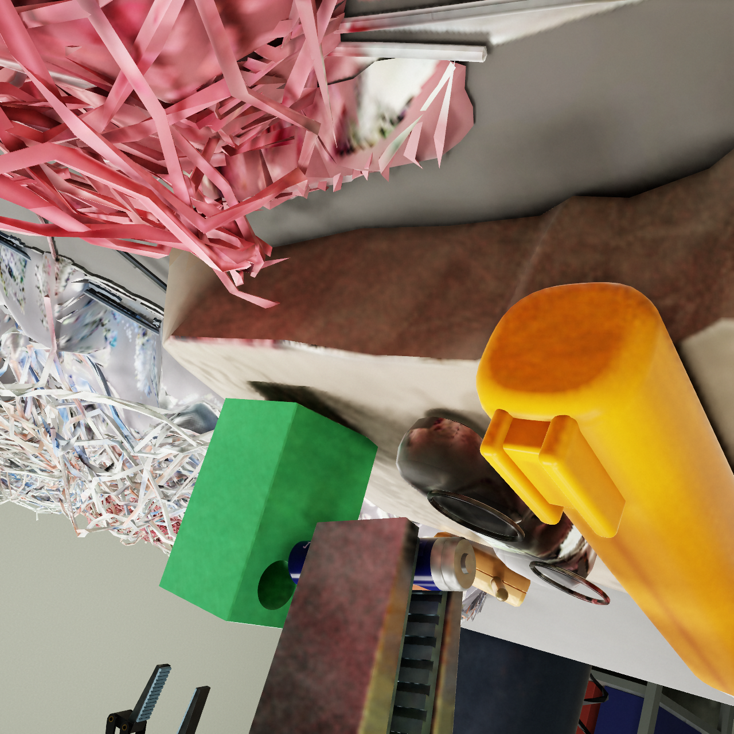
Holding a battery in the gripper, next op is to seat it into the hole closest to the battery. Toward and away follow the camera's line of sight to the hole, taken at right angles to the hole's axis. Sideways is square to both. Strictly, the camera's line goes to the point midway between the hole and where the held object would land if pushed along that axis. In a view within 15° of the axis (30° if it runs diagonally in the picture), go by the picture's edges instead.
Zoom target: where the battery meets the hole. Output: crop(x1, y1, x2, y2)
crop(180, 440, 360, 620)
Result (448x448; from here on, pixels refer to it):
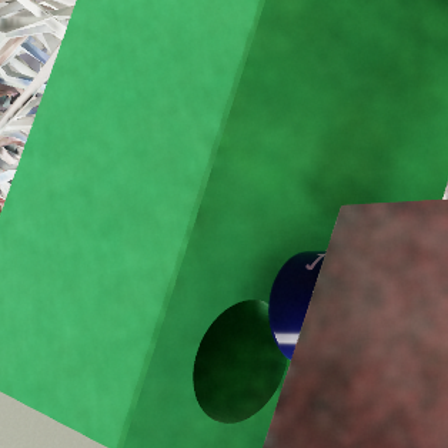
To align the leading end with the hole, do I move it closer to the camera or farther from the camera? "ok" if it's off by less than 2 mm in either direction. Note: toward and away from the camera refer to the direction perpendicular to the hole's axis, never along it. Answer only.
Closer
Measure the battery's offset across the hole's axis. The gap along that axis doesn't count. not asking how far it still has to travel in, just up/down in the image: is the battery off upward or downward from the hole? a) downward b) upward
b
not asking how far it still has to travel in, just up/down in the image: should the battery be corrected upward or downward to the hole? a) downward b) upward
a
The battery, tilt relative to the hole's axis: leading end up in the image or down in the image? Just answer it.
Down
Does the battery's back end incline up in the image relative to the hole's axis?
Yes
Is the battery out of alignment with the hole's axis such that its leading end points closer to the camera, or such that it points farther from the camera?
Closer
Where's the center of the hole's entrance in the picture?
x=242, y=361
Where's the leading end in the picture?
x=301, y=307
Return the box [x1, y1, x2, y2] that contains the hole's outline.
[193, 299, 288, 423]
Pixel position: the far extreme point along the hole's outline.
x=283, y=375
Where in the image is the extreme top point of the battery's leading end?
x=312, y=253
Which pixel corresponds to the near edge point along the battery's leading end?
x=266, y=292
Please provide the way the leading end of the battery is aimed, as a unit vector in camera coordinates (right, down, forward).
[-0.80, 0.18, 0.56]
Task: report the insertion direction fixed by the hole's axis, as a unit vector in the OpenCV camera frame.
[-0.72, 0.00, 0.69]
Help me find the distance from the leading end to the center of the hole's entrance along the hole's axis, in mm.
2.5
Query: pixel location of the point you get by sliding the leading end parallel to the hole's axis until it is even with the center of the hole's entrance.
x=285, y=301
